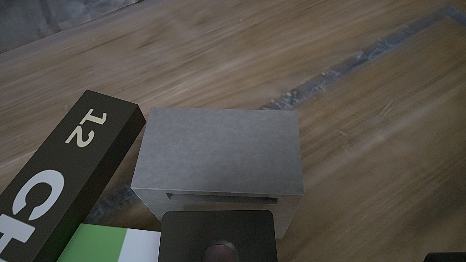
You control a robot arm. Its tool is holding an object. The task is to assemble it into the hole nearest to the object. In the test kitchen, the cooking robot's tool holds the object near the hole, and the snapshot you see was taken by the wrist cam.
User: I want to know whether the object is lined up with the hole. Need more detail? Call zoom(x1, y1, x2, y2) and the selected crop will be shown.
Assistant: zoom(110, 52, 320, 262)
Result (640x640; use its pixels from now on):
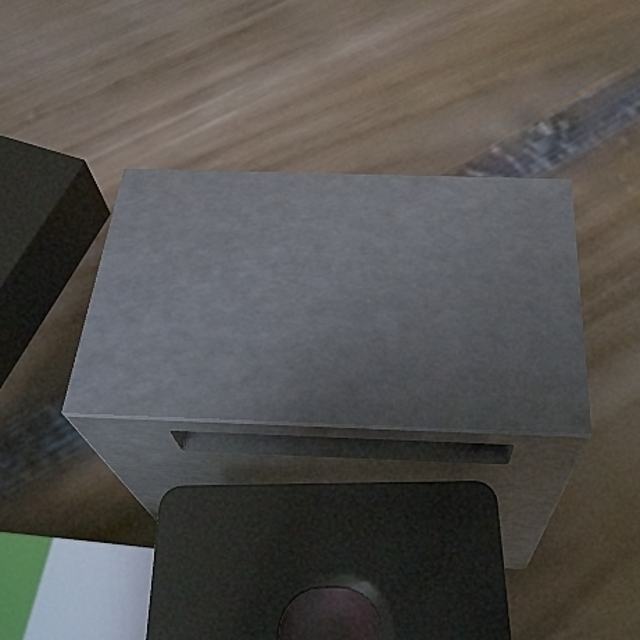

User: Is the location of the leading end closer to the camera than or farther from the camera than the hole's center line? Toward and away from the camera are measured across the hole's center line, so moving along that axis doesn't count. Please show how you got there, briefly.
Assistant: Leading end at (329, 489), hole at (341, 447)
Gap along the axis ≈ 6.9 mm
Pushed straight in, it lands at (332, 453)
Its miss has a component of 6.0 px farther from the camera
Scale that way ≈ 1.78 px/mm
Offset = 6.0 / 1.78 = 3.4 mm
So: farther

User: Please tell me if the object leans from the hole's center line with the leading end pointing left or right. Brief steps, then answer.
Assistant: Leading end at (329, 489)
20 mm back along its center line: (330, 603)
If it were straight, that would be at (320, 602)
The difference has a component of 9.7 px right
At about 5.75 px/mm, that's 9.7 / 5.75 = 1.7 mm
Its rear end leans asin(1.7 / 20) = 5° that way, so its leading end points left
So: left

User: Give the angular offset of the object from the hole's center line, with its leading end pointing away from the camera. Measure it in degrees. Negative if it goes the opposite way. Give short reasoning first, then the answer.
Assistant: If it were straight, the object would be seen about 73° from end-on
It's seen about 74° from end-on
Its rear end leans 74 - 73 = 1° farther from the camera, so its leading end points closer to the camera
So: -1

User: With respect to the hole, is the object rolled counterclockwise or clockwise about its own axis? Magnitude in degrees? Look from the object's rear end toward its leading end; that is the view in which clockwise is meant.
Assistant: 4 degrees clockwise
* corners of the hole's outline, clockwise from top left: (169, 430), (514, 444), (508, 464), (182, 450)
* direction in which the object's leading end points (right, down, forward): [-0.03, -0.85, 0.52]
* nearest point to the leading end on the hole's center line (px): (339, 484)
